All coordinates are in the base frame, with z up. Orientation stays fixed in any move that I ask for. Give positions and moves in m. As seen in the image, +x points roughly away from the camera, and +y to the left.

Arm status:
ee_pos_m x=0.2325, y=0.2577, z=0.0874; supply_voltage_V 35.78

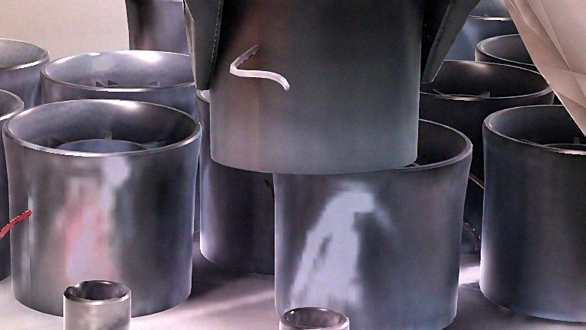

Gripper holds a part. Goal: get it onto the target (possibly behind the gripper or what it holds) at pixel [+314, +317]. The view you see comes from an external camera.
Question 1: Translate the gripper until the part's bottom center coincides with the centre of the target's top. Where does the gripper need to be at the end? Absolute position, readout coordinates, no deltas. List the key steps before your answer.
Now at x=0.2325, y=0.2577, z=0.0874
Move by x=-0.0057, y=-0.0007, z=-0.0413
x: 0.2325 - 0.0057 = 0.2268
y: 0.2577 - 0.0007 = 0.2570
z: 0.0874 - 0.0413 = 0.0461
=> x=0.2268, y=0.2570, z=0.0461

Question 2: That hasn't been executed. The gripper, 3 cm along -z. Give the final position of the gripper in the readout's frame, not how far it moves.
x=0.2325, y=0.2577, z=0.0574
